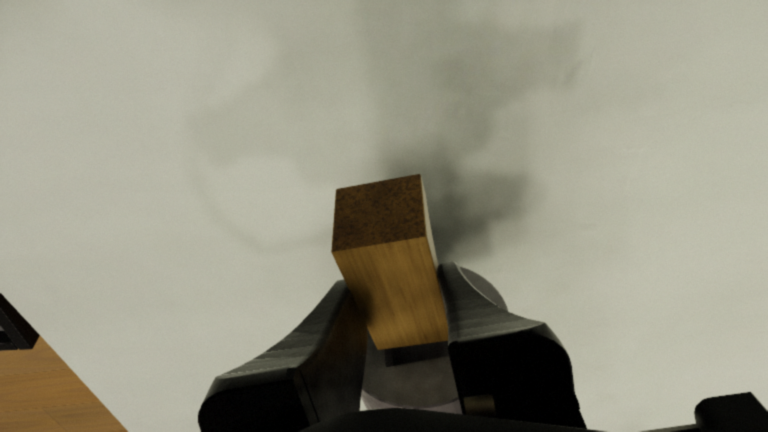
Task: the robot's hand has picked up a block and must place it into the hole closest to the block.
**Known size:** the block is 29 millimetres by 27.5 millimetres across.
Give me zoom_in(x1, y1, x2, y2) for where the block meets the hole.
zoom_in(270, 130, 570, 430)
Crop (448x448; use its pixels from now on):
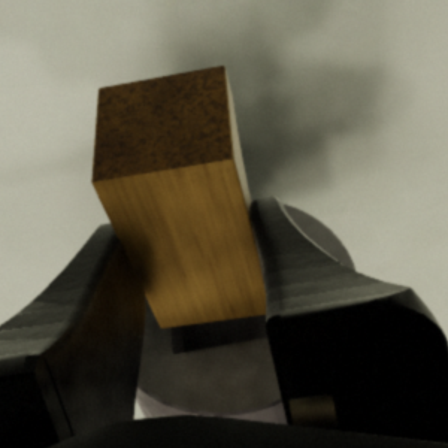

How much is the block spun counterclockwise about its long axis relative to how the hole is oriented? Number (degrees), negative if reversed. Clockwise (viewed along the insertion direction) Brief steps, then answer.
Across its leading end, its midline runs from [159, 282] to [268, 266]
Matched to the hole, that would run from [159, 284] to [268, 263]
So it's rolled about 4° clockwise
Answer: -4

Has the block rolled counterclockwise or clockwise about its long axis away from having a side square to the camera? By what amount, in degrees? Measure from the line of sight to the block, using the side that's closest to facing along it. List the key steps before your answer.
Across its leading end, its midline runs from [159, 282] to [268, 266]
Square to the camera, that would run from [161, 292] to [266, 256]
So it's rolled about 13° clockwise
Answer: clockwise, 13 deg

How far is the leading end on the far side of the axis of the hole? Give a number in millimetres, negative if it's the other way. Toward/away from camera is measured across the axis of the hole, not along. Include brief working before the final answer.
Leading end at [213, 274], hole at [228, 293]
Gap along the axis ≈ 7.1 mm
Pushed straight in, it lands at [218, 290]
Its miss has a component of 5.8 px farther from the camera
Scale that way ≈ 3.09 px/mm
Offset = 5.8 / 3.09 = 1.9 mm
Answer: 1.9

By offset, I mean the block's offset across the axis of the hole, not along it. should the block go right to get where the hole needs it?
yes

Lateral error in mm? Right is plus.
-2.2 mm

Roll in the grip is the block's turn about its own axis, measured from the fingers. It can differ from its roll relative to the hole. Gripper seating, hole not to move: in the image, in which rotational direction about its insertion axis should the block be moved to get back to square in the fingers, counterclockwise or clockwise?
Counterclockwise

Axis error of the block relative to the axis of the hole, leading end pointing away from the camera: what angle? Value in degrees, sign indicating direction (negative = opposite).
4

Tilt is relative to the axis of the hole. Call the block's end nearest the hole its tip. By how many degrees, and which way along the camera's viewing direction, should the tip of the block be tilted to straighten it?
4° toward the camera
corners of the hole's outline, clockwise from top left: [166, 259], [278, 237], [298, 331], [172, 354]
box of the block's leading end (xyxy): [159, 223, 274, 328]
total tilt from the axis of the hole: 4 deg
